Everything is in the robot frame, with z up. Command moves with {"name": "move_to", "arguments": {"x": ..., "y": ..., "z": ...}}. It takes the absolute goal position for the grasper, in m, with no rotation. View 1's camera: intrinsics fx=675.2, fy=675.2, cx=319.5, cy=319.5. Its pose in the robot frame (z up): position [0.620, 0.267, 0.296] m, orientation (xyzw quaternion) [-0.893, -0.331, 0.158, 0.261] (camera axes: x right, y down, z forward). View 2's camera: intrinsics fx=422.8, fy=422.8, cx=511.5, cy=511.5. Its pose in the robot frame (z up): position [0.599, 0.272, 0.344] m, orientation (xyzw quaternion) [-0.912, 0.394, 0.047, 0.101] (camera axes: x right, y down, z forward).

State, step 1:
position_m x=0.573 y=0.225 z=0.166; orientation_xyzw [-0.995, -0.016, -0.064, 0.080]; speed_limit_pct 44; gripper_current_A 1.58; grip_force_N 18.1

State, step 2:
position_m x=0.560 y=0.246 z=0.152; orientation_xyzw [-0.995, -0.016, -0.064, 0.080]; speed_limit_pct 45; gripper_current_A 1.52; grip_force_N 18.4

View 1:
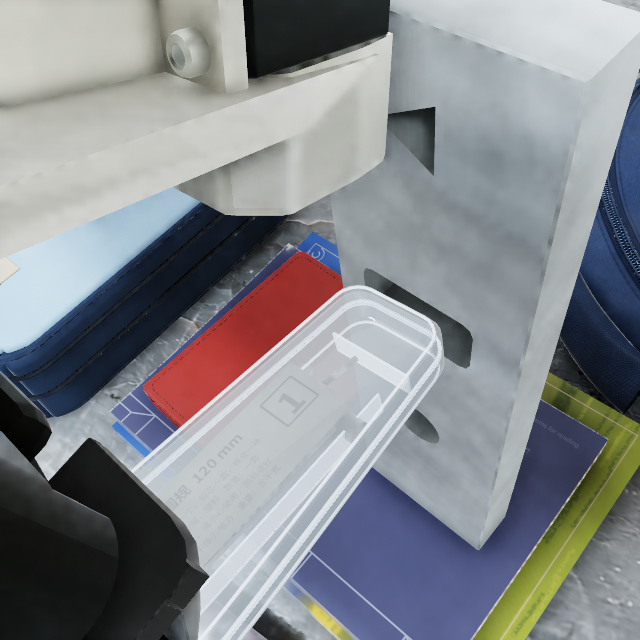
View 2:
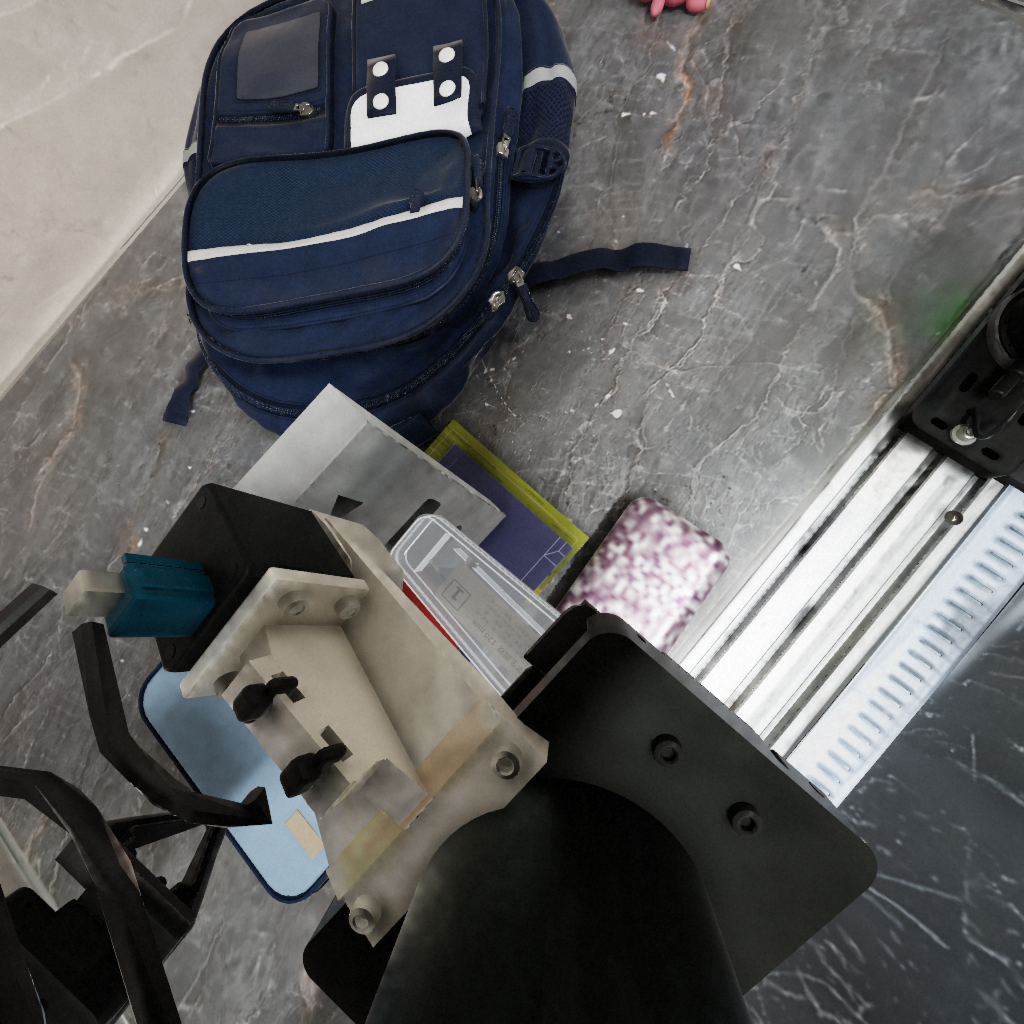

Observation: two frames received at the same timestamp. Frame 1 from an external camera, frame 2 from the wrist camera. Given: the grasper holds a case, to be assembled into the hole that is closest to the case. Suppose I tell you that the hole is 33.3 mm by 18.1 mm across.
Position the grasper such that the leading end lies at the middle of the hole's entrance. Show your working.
Now at x=0.560 y=0.246 z=0.152
Move by x=0.003 y=0.001 z=0.001
x: 0.560 + 0.003 = 0.563
y: 0.246 + 0.001 = 0.247
z: 0.152 + 0.001 = 0.153
Answer: {"name": "move_to", "arguments": {"x": 0.563, "y": 0.247, "z": 0.153}}
